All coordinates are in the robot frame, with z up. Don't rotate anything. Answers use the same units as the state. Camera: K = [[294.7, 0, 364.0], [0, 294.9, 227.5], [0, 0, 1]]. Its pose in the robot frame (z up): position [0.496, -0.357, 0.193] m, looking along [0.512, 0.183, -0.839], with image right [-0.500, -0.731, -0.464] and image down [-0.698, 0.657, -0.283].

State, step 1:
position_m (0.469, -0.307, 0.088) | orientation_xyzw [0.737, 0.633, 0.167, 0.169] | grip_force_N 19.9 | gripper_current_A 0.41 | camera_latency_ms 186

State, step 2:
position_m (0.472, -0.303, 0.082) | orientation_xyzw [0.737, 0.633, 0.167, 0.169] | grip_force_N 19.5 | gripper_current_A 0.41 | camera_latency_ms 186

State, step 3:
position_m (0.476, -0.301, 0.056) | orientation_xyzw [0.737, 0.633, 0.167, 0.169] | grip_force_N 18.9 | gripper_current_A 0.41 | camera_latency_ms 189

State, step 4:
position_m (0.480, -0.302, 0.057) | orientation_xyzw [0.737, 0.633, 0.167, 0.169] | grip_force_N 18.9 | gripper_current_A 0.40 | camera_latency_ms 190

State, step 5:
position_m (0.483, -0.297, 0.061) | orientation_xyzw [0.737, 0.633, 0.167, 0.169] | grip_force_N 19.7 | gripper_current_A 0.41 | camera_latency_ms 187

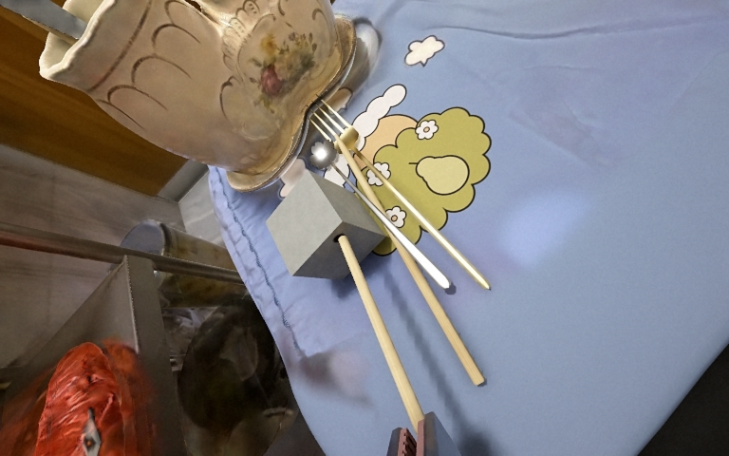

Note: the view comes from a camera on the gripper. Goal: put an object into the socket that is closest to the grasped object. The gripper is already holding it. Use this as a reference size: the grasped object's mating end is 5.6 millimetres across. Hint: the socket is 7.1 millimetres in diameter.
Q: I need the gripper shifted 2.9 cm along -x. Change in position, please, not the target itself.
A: (-0.029, 0.000, 0.000)
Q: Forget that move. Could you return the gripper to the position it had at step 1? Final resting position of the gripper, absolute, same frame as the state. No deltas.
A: (0.469, -0.307, 0.088)
